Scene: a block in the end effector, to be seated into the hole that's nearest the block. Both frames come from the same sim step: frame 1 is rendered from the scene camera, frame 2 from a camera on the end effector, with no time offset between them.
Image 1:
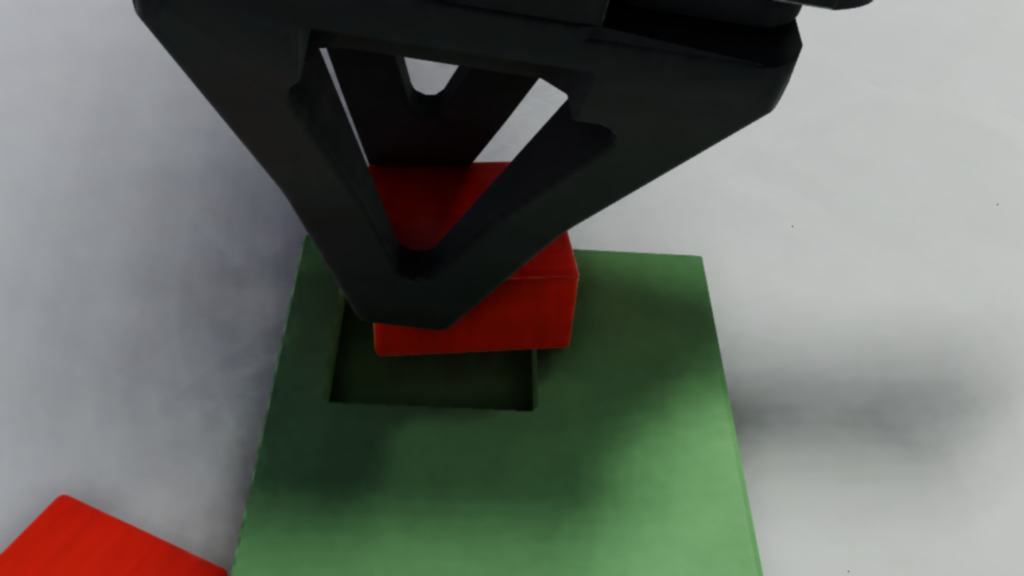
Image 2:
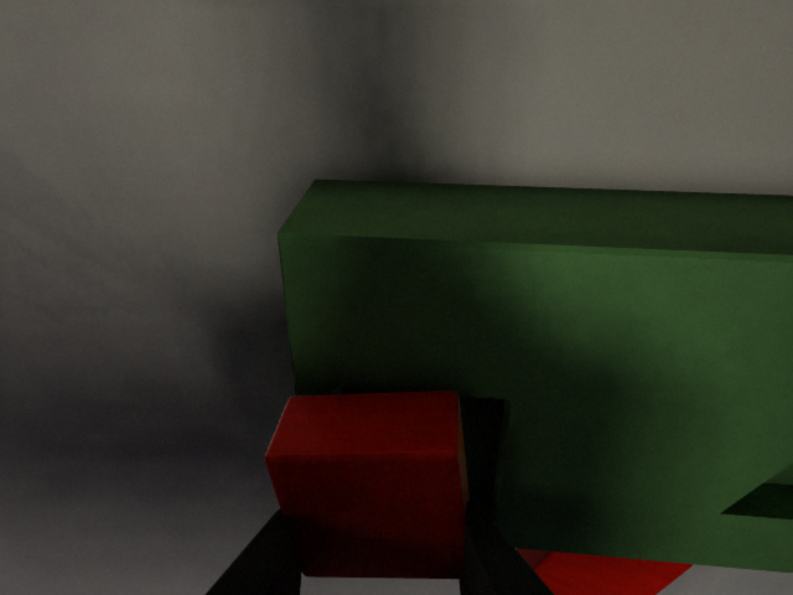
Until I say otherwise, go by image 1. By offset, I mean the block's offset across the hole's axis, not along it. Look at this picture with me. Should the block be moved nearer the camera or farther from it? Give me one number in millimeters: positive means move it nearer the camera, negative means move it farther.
+6.5 mm
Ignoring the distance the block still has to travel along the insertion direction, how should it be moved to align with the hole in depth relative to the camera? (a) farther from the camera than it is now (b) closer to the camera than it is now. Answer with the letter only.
b
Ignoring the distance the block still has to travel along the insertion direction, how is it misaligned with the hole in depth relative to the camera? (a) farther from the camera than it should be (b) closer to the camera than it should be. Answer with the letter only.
a
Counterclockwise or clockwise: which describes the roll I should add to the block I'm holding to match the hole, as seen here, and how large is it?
Clockwise, 8°.
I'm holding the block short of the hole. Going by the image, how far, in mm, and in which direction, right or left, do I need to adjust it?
4.6 mm, left
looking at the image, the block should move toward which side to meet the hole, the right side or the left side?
the left side
